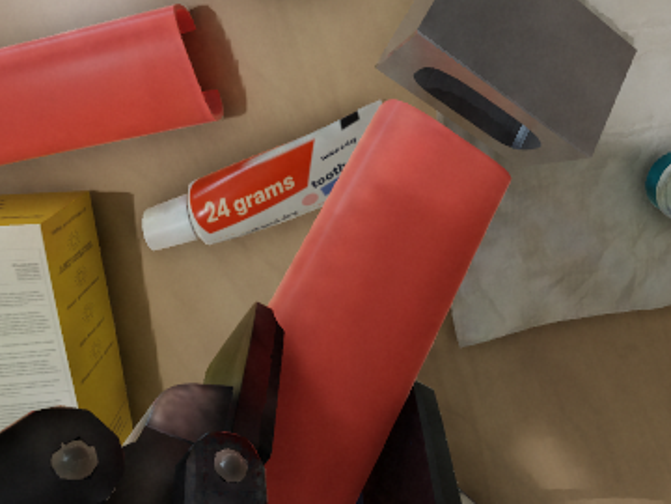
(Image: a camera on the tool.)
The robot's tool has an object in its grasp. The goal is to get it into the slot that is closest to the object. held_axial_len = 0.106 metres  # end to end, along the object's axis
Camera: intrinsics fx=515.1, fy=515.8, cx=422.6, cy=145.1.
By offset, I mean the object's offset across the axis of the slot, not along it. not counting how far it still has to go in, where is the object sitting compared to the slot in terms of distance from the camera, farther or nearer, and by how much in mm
nearer, 5.2 mm

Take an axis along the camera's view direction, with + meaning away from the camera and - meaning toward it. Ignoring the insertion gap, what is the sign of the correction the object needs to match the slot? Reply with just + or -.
+

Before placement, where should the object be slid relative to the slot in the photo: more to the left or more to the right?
It should be slid more to the right.

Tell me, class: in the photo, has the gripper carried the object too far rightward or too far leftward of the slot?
It has carried it too far leftward.

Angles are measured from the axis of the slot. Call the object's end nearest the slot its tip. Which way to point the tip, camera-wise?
Toward the camera.
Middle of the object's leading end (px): (446, 143)
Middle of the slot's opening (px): (477, 110)
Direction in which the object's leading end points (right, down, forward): [0.43, -0.80, 0.41]

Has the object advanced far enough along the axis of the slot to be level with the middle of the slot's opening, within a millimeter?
No
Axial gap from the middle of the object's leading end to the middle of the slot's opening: 15.3 mm
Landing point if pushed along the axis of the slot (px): (470, 98)
